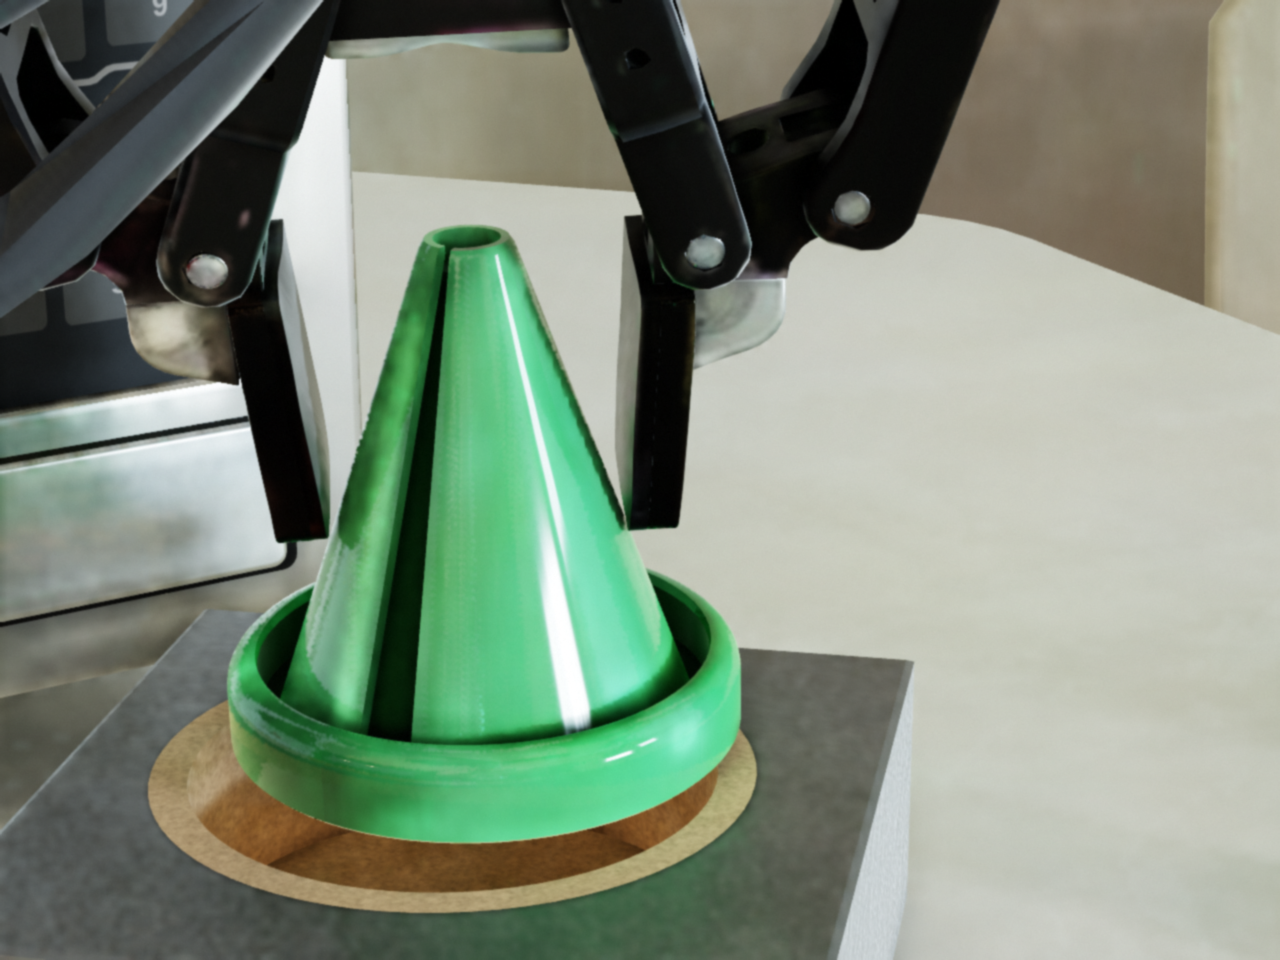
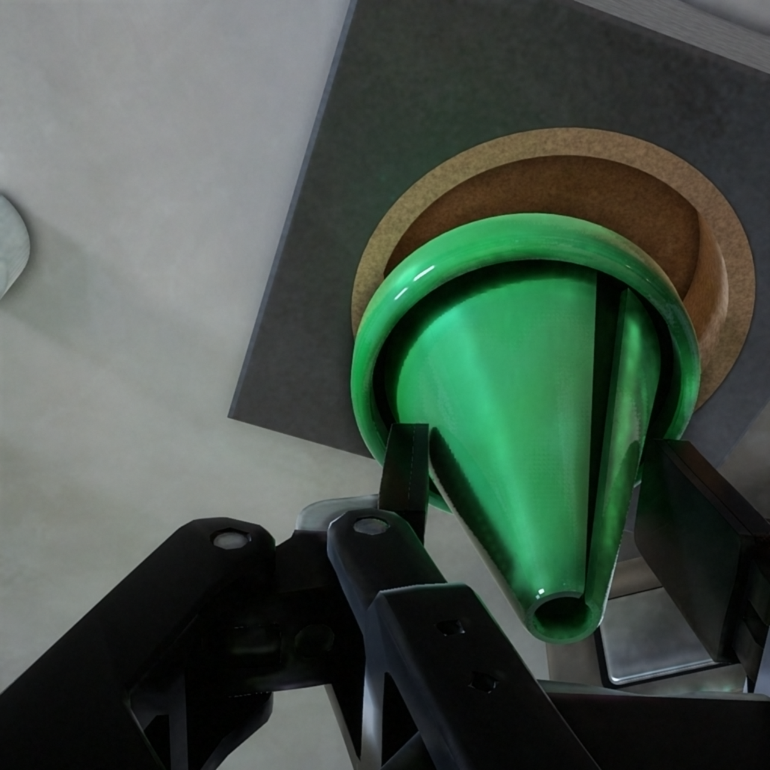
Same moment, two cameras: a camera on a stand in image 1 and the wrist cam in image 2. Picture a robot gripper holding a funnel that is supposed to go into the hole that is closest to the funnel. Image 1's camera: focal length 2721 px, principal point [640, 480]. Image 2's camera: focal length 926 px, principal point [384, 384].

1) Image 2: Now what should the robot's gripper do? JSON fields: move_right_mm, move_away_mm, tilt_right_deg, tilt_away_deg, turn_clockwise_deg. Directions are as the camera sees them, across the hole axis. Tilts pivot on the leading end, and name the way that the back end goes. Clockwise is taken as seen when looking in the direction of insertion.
{"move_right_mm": 7.4, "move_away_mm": -9.4, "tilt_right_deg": -2, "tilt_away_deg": 2, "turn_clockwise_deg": 0}
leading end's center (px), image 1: [487, 718]
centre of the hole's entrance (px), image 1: [454, 767]
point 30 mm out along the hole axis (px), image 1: [448, 558]
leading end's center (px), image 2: [519, 368]
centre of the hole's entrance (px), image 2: [549, 320]
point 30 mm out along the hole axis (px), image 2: [564, 409]
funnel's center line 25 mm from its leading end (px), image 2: [531, 439]
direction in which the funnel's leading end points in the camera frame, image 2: [0.03, -0.55, 0.84]
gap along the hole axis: 2.1 mm
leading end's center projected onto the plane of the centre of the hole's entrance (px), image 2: [518, 362]
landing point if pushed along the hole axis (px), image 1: [487, 732]
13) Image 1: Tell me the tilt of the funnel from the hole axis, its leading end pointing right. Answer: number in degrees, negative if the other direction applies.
+1
